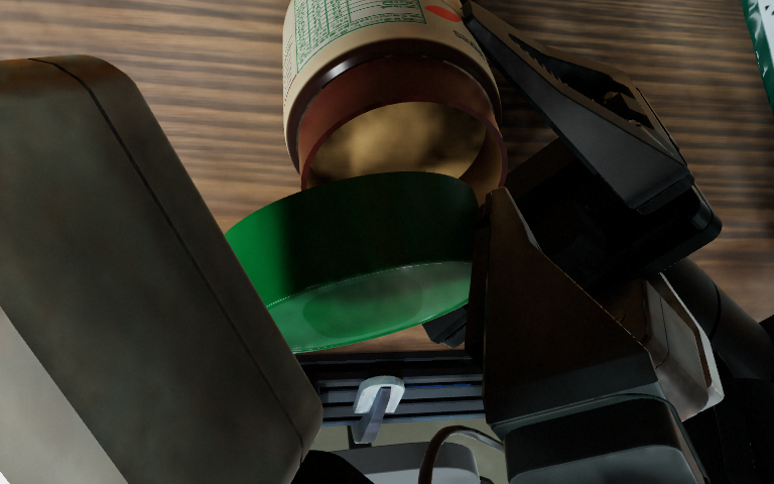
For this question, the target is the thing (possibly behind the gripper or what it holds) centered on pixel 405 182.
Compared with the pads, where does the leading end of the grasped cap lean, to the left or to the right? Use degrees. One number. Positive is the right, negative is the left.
0
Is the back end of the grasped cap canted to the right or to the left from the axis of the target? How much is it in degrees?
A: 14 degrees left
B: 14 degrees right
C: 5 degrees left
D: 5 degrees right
D
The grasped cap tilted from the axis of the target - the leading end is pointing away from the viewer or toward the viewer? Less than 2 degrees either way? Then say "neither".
Toward
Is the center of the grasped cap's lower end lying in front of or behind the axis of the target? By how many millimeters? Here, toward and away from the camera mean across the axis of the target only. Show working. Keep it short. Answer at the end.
Leading end at (347, 236), target at (405, 182)
Gap along the axis ≈ 22.1 mm
Pushed straight on, it lands at (340, 177)
Its miss has a component of 15.8 px toward the viewer
Scale that way ≈ 2.62 px/mm
Offset = 15.8 / 2.62 = 6.0 mm
Answer: In front, 6.0 mm
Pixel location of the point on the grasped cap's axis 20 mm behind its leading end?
(366, 311)
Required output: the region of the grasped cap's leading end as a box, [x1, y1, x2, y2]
[213, 170, 475, 285]
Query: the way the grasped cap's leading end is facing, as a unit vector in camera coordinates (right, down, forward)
[-0.25, -0.91, 0.33]
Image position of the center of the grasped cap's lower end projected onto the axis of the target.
(418, 240)
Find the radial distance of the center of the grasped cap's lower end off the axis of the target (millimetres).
18.6 mm
